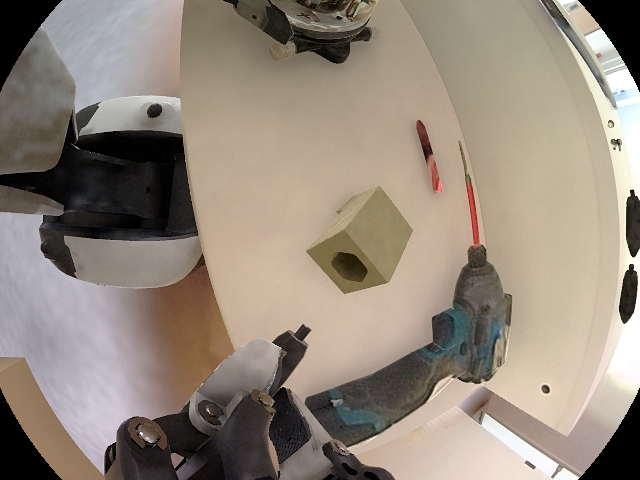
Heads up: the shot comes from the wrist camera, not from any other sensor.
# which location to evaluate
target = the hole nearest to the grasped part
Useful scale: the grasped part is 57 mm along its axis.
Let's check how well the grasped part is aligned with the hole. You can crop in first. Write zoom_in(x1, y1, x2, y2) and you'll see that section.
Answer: zoom_in(270, 230, 410, 370)
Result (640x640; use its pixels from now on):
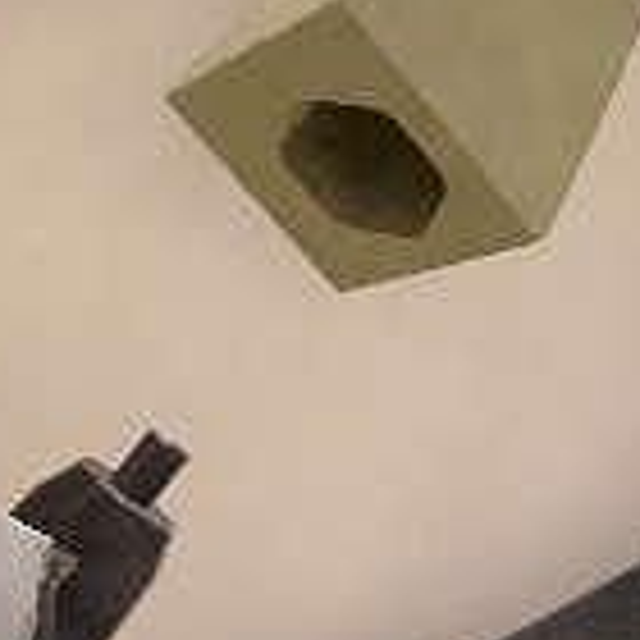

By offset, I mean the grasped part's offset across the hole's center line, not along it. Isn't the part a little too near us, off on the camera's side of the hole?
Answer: No

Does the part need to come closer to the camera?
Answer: Yes.

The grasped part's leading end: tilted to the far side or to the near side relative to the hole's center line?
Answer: near side

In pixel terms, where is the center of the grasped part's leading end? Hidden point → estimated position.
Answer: (170, 442)

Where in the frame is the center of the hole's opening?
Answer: (360, 171)

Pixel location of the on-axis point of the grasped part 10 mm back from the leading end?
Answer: (111, 515)

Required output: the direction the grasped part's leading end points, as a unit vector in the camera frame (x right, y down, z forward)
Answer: [0.61, -0.77, 0.18]

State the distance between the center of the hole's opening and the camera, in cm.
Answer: 12.5 cm

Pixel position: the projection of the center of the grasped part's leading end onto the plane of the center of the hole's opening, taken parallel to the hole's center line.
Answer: (330, 217)
